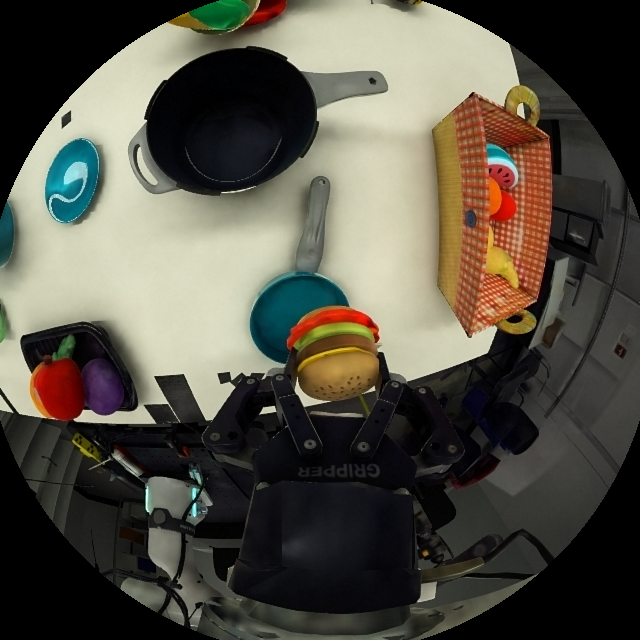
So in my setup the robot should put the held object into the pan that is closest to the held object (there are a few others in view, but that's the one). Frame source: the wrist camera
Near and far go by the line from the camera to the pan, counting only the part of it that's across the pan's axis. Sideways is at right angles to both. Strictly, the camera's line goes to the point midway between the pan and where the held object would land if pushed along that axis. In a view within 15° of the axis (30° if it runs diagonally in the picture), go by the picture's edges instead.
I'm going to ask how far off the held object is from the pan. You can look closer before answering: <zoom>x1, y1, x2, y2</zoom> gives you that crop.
<zoom>150, 160, 450, 460</zoom>
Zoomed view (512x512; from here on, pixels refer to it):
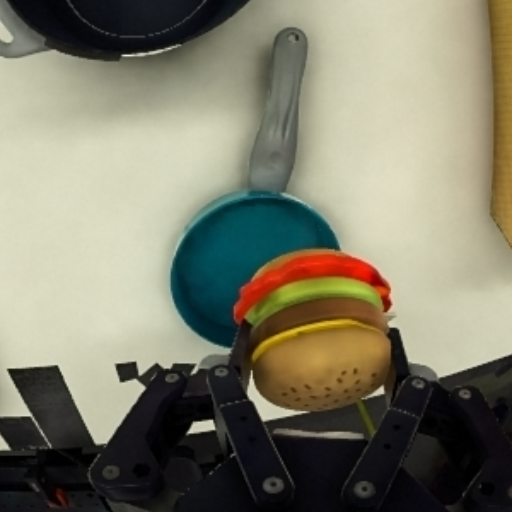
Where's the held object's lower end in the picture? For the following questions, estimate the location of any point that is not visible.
[306, 282]
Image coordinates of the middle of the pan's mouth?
[259, 280]
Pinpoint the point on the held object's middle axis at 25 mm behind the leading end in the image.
[314, 324]
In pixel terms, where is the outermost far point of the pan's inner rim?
[289, 339]
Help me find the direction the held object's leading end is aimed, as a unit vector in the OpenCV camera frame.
[-0.14, -0.80, 0.59]
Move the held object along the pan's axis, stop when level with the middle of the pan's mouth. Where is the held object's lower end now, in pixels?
[284, 245]
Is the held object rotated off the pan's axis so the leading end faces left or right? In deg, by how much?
13.7° right
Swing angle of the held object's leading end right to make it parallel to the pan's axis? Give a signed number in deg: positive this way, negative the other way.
-13.7
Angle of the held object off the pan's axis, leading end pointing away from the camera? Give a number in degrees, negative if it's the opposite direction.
-21.0
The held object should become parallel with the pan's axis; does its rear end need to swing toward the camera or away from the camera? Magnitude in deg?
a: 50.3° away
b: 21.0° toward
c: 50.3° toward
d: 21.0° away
b
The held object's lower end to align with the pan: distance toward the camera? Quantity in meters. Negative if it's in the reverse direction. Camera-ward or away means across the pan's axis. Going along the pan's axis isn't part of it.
-0.0157
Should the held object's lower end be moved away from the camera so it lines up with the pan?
yes
